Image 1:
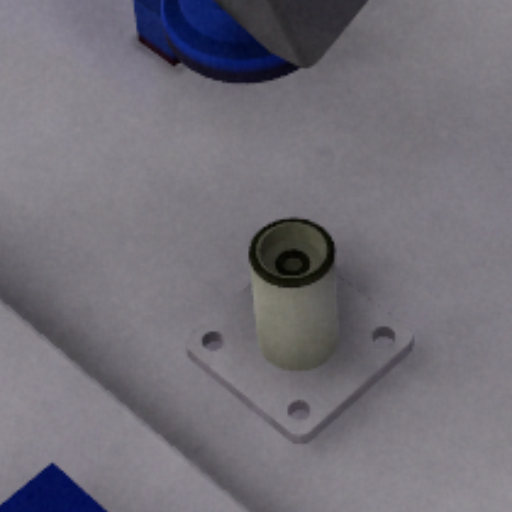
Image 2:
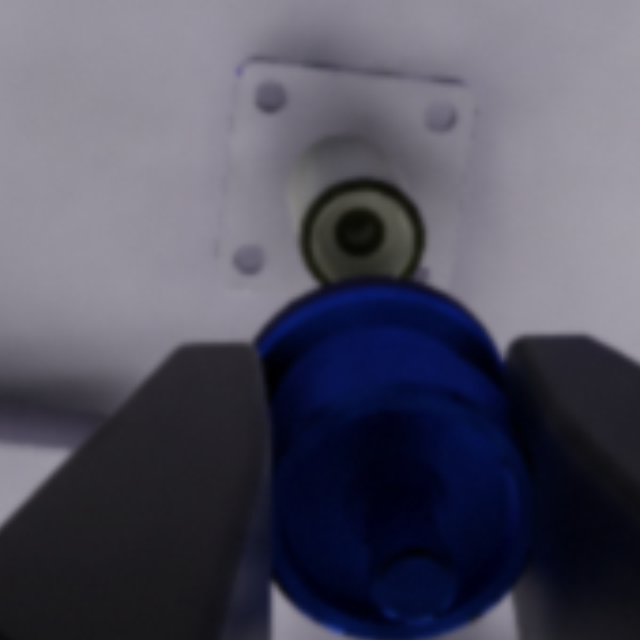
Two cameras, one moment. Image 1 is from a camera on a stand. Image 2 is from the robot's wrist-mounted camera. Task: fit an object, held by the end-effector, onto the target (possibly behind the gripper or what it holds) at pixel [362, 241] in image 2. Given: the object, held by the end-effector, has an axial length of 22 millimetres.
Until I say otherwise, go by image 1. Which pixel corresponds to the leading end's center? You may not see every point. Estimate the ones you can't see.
(249, 24)
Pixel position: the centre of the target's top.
(291, 249)
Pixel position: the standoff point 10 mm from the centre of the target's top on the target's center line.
(286, 184)
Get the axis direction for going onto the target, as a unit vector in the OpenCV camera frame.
[0.13, 0.60, 0.79]
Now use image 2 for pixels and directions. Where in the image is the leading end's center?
(369, 398)
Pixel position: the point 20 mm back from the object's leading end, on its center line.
(411, 565)
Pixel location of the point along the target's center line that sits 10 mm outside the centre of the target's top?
(376, 282)
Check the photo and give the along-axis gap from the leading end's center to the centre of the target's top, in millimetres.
30.4 mm
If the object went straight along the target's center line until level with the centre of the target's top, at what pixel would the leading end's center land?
(328, 250)
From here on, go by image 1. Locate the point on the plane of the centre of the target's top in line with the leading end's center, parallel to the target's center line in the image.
(269, 243)
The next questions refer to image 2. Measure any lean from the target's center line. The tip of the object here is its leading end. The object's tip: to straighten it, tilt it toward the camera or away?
Away, by 2.7°.
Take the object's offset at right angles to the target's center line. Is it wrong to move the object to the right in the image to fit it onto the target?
No
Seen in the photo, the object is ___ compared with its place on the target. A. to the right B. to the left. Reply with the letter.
B
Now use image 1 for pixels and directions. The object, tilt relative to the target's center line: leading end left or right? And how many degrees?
right, 1.7°
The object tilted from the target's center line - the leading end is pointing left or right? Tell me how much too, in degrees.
right, 1.7°
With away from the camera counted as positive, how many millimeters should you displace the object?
-1.0 mm
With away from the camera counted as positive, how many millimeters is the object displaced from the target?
1.0 mm
